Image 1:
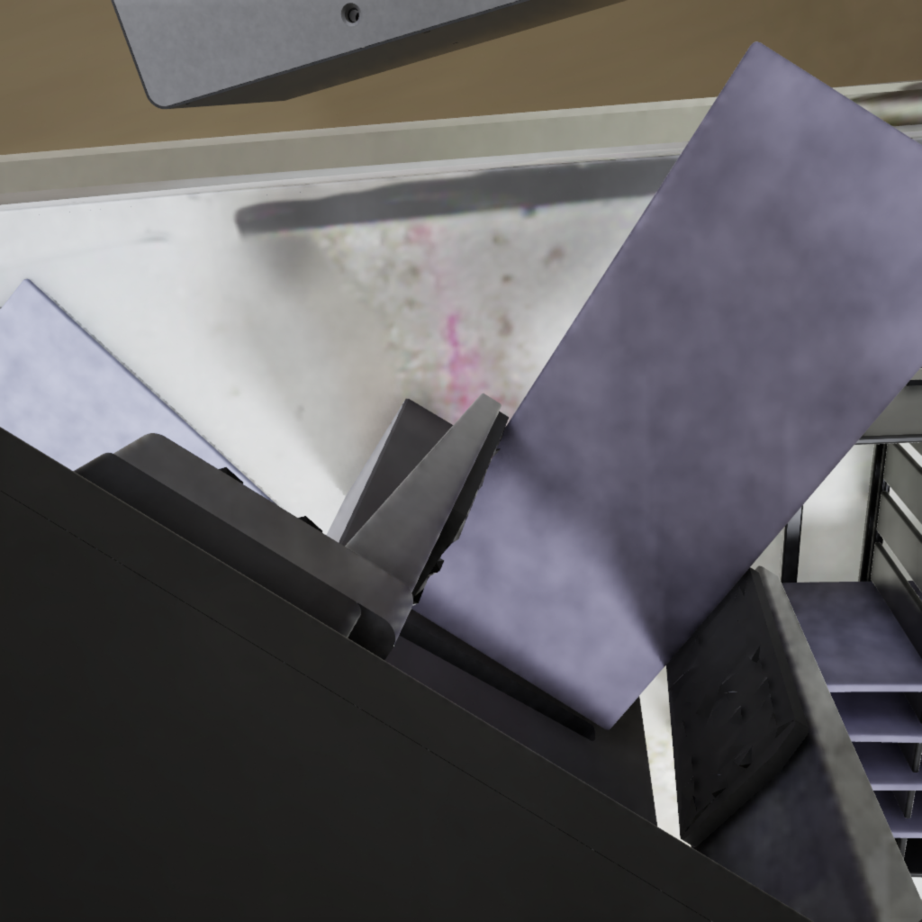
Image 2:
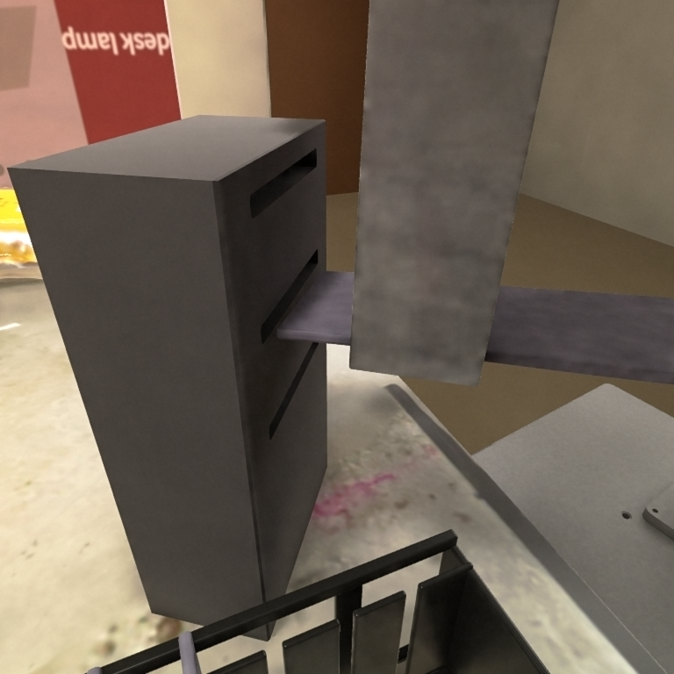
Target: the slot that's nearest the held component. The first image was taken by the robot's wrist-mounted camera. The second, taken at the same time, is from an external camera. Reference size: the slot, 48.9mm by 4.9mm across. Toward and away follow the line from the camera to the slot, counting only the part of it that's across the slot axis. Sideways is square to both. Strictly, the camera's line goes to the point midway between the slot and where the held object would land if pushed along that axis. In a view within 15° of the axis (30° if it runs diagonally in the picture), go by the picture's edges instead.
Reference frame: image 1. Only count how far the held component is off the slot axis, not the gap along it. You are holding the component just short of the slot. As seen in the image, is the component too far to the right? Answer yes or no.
Yes
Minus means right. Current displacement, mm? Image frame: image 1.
-1 mm
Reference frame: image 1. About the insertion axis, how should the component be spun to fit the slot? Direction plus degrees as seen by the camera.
CCW 7.2°
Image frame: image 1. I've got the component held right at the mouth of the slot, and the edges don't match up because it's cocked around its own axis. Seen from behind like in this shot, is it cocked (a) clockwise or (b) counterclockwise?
a
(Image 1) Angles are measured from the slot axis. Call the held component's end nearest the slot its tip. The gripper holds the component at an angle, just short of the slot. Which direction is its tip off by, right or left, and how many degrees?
Right, 1.7 degrees
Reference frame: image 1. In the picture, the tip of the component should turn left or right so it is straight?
left
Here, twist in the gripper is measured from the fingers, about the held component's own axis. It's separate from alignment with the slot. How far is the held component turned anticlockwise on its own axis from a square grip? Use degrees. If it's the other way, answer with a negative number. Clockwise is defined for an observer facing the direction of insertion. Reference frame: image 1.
-1.2
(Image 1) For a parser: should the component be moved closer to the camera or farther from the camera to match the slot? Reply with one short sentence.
It should be moved closer to the camera.
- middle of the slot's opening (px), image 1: (486, 674)
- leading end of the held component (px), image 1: (502, 663)
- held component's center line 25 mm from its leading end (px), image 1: (574, 566)
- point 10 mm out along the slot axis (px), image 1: (515, 638)
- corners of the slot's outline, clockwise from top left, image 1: (375, 604), (594, 725), (595, 743), (370, 619)
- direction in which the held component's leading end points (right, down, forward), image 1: [-0.49, 0.78, 0.40]
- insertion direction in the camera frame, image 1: [-0.51, 0.76, 0.40]
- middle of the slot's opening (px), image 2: (294, 289)
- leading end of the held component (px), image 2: (303, 299)
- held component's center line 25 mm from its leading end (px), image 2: (400, 308)
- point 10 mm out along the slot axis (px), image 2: (331, 293)
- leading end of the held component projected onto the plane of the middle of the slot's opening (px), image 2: (292, 297)
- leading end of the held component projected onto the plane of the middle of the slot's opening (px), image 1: (494, 673)
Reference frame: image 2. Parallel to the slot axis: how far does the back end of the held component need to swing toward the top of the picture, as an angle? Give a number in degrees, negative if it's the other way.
-0.7
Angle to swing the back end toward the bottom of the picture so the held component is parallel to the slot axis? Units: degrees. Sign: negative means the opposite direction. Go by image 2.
0.7
